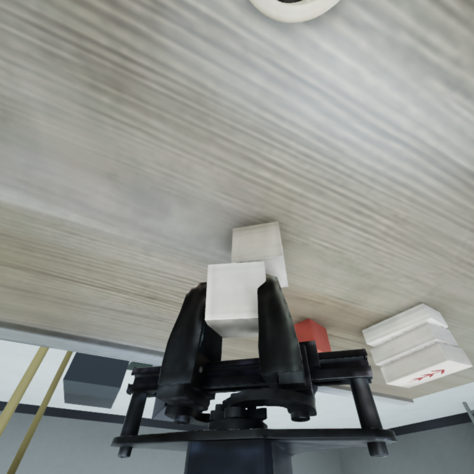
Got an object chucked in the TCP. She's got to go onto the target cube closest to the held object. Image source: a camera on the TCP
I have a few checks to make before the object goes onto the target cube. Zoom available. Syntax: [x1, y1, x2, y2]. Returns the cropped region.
[150, 160, 350, 360]
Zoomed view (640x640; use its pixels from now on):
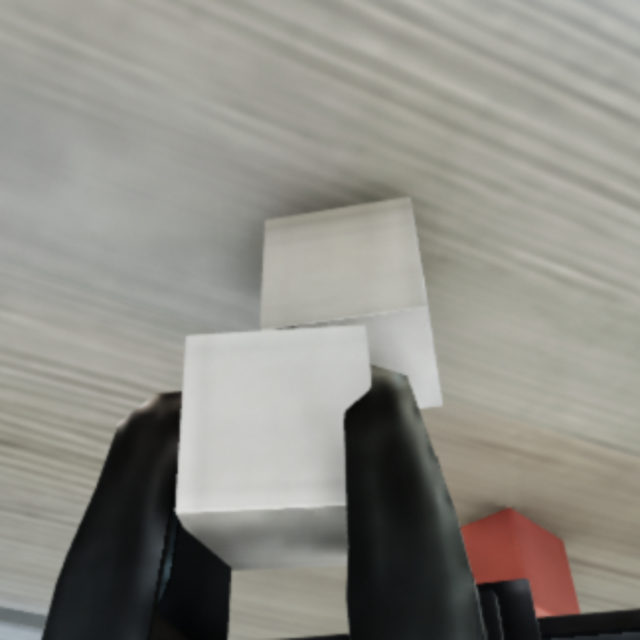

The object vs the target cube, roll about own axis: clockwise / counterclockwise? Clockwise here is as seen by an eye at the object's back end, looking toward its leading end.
clockwise

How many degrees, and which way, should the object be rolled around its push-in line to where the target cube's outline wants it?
8° counterclockwise.

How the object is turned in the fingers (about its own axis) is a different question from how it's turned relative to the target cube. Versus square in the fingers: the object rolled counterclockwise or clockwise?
clockwise

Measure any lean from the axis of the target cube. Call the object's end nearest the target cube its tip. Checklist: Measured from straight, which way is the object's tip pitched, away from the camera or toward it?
The tip is pitched 9° toward the camera.

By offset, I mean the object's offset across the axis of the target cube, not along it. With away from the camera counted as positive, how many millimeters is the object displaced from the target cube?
-5.8 mm

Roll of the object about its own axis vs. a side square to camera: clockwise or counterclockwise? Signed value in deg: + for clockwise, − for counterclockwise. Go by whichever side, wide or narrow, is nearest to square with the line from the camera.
-4

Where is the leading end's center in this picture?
(282, 372)

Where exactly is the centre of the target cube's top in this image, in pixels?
(355, 370)

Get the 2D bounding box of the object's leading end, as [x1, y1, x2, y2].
[185, 323, 366, 413]

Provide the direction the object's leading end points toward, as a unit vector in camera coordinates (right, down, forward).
[-0.02, -0.80, 0.60]

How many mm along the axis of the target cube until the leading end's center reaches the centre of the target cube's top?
4.5 mm

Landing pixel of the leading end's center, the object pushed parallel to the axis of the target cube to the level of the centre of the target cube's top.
(283, 351)

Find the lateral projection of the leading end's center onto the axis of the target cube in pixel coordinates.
(356, 391)

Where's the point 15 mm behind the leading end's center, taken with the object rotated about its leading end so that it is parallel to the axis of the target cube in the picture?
(280, 448)

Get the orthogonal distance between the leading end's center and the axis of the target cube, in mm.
14.0
